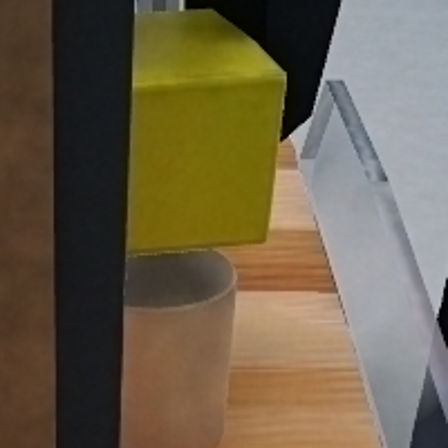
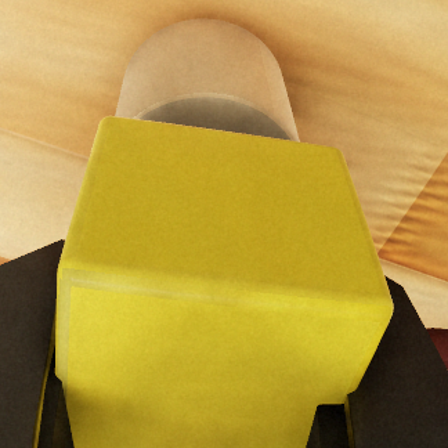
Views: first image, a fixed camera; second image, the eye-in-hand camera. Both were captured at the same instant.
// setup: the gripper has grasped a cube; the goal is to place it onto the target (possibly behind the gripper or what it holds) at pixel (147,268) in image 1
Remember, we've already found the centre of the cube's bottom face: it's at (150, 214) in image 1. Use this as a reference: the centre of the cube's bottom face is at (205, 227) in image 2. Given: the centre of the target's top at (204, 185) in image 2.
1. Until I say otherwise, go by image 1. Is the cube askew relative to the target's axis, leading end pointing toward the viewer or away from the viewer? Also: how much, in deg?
Away, 1°
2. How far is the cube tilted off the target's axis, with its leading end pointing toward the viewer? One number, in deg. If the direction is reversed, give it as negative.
-1
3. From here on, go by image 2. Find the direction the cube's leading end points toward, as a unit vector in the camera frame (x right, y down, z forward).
[0.06, -0.56, 0.83]
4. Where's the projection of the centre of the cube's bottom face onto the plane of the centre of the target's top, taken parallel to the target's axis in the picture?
(204, 186)
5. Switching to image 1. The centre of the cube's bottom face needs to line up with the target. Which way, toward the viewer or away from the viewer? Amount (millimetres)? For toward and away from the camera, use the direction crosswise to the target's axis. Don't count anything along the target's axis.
0.0 mm
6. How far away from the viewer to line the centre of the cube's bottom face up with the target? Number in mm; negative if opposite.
0.0
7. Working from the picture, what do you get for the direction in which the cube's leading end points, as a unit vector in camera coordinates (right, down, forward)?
[0.03, 0.85, 0.53]
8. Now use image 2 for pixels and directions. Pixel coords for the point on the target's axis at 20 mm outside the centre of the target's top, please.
(205, 282)
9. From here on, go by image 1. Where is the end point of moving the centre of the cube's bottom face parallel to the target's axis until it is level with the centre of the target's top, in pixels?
(147, 268)
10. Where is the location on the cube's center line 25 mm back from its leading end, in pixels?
(162, 66)
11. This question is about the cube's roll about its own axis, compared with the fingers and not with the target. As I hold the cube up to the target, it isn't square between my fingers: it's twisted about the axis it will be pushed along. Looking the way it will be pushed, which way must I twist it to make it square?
Counterclockwise
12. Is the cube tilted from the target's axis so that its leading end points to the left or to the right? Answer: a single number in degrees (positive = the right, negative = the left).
-1
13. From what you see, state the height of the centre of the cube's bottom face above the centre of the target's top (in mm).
9.6 mm
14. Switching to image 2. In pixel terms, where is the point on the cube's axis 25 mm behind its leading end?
(204, 376)
